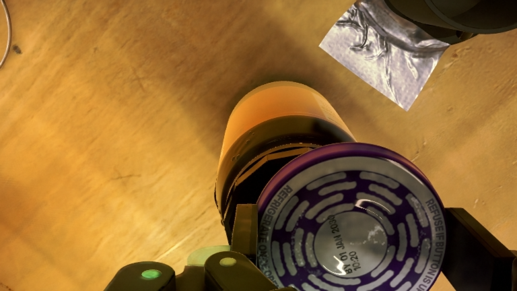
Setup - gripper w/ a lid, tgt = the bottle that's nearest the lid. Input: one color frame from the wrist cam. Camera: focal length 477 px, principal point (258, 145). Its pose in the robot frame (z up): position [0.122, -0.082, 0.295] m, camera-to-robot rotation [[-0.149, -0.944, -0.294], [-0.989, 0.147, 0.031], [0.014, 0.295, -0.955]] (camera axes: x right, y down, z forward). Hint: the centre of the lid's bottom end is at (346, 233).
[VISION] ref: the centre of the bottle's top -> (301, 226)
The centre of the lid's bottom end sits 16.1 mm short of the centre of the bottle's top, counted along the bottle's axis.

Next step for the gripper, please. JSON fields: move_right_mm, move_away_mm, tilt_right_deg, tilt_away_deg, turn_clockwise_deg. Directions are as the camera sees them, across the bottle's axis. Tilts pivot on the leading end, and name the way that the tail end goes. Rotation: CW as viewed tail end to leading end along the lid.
{"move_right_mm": -14.6, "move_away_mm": 1.0, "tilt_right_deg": 1, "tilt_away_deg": 1, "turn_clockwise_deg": 0}
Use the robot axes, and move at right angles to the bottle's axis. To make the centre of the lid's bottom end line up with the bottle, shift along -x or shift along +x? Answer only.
-x
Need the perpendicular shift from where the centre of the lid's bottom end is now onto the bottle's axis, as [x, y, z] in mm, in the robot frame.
[-3.3, 14.3, 0.0]
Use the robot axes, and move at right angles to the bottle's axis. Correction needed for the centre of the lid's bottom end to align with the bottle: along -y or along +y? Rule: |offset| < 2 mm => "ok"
+y
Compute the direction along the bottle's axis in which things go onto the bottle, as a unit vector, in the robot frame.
[0.00, 0.00, -1.00]
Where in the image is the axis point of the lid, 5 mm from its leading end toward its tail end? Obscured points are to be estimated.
(348, 240)
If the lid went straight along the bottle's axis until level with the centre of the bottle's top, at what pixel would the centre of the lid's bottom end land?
(338, 213)
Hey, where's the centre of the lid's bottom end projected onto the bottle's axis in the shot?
(306, 247)
